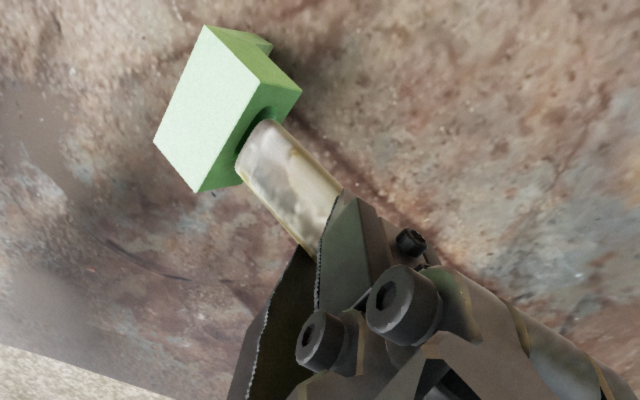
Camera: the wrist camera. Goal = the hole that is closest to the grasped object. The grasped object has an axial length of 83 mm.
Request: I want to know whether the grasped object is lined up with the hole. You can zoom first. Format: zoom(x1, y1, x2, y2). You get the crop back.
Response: zoom(130, 100, 340, 310)
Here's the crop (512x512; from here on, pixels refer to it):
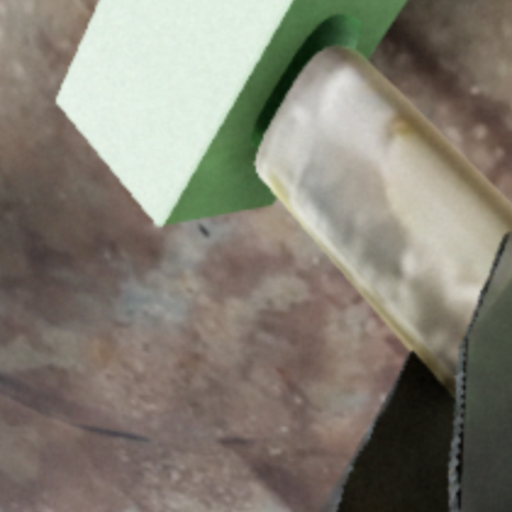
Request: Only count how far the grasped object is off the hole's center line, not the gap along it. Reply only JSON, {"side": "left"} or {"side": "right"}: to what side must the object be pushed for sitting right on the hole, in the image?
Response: {"side": "right"}
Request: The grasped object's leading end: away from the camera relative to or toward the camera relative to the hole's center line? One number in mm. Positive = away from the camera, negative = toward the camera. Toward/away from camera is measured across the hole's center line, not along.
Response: 0
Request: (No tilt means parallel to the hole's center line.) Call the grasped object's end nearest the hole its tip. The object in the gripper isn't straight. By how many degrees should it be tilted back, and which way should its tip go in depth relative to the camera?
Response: 7°, tip toward the camera
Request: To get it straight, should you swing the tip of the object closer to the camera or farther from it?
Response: closer
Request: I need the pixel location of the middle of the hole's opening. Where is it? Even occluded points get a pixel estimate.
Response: [305, 85]
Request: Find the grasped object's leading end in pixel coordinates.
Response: [302, 110]
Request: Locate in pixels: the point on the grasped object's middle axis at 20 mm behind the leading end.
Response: [386, 200]
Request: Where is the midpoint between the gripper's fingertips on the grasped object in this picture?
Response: [489, 285]
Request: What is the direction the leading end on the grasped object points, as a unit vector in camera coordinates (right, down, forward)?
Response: [-0.65, -0.67, 0.35]
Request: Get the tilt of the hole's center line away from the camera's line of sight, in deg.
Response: 61
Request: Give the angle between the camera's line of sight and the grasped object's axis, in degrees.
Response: 55
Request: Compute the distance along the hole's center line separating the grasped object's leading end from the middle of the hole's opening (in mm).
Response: 2
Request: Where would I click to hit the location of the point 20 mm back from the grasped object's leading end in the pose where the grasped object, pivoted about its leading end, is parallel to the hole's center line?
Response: [390, 206]
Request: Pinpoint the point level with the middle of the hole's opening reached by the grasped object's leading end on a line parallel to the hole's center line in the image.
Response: [291, 99]
